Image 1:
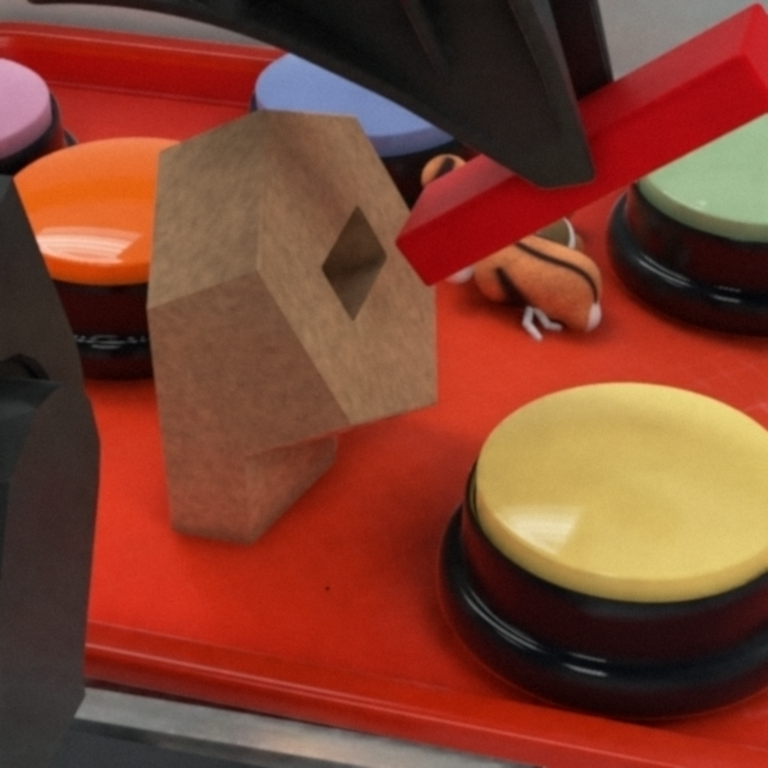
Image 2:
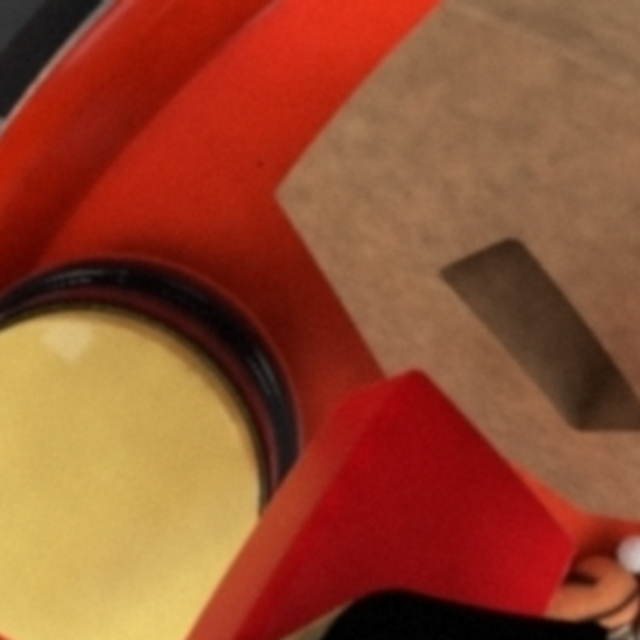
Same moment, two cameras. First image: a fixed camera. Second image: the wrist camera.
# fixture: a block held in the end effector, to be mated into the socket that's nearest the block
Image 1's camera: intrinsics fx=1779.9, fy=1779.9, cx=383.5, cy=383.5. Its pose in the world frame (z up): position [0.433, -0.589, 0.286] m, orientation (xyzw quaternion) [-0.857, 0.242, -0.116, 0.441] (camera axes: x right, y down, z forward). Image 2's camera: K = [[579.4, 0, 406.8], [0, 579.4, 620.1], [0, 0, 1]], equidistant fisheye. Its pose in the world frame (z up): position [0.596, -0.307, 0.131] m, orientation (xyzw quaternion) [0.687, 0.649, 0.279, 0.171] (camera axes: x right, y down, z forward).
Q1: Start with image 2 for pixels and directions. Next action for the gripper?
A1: Swing the block's rear end 4° to the left and 8° away from the viewer, pivoting on its leading end. Then slide it straight in.

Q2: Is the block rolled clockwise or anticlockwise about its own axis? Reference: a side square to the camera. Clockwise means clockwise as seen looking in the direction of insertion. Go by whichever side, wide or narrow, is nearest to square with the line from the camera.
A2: Clockwise
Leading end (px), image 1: (425, 236)
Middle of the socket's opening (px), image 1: (355, 262)
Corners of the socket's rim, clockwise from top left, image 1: (357, 203), (388, 256), (353, 323), (320, 268)
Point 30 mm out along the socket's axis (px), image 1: (465, 223)
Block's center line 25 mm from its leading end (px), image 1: (512, 190)
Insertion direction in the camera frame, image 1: [-0.84, 0.26, 0.48]
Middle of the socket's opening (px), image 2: (551, 347)
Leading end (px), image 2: (469, 466)
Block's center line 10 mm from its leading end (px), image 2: (426, 540)
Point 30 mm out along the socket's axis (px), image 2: (415, 543)
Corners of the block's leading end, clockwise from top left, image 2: (345, 390), (421, 359), (584, 544), (500, 541)
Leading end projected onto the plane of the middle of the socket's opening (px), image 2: (552, 347)
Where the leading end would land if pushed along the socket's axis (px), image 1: (354, 261)

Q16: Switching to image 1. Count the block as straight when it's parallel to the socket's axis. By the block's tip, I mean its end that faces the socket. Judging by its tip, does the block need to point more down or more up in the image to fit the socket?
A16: up

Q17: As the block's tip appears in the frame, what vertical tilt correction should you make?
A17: Tip tilted up
